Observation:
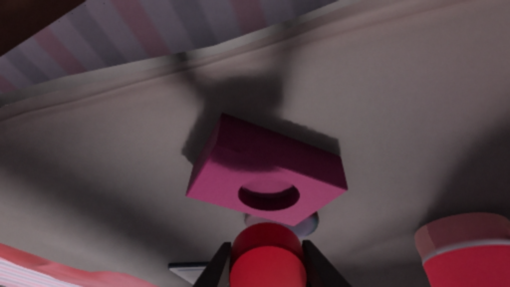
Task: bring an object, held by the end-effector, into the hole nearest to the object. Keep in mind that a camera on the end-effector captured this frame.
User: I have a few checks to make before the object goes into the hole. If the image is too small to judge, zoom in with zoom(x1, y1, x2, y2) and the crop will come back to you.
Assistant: zoom(200, 100, 380, 280)
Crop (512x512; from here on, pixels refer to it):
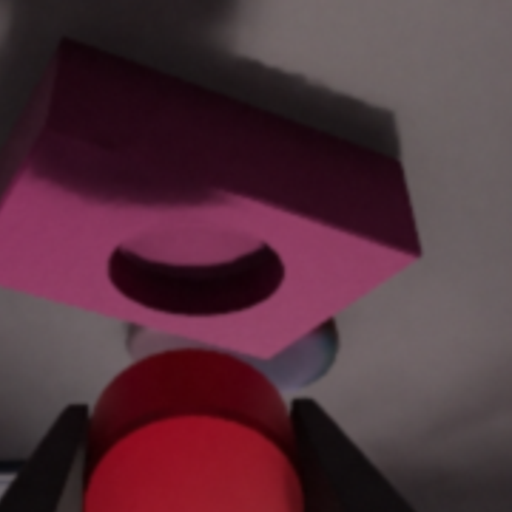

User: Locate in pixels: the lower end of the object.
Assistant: (190, 439)

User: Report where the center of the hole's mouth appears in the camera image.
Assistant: (195, 274)

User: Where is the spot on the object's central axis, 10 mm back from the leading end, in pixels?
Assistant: (192, 488)

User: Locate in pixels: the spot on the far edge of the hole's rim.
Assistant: (194, 316)

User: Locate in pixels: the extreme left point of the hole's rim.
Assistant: (107, 271)

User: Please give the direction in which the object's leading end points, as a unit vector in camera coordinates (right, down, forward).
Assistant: [0.01, -0.24, 0.97]

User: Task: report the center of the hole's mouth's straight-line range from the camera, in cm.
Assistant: 13.7 cm

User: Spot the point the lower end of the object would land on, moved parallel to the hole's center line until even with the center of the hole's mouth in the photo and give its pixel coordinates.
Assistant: (193, 255)

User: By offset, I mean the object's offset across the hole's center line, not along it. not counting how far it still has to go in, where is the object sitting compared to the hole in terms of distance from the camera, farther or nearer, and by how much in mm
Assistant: nearer, 6.2 mm

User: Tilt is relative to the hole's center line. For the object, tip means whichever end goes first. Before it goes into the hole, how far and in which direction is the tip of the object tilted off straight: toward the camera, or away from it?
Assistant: 33.8° away from the camera

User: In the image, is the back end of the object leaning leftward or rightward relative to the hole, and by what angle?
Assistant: Rightward, 2.8°

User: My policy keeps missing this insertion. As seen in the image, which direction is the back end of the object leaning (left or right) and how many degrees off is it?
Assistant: Right, 2.8 degrees
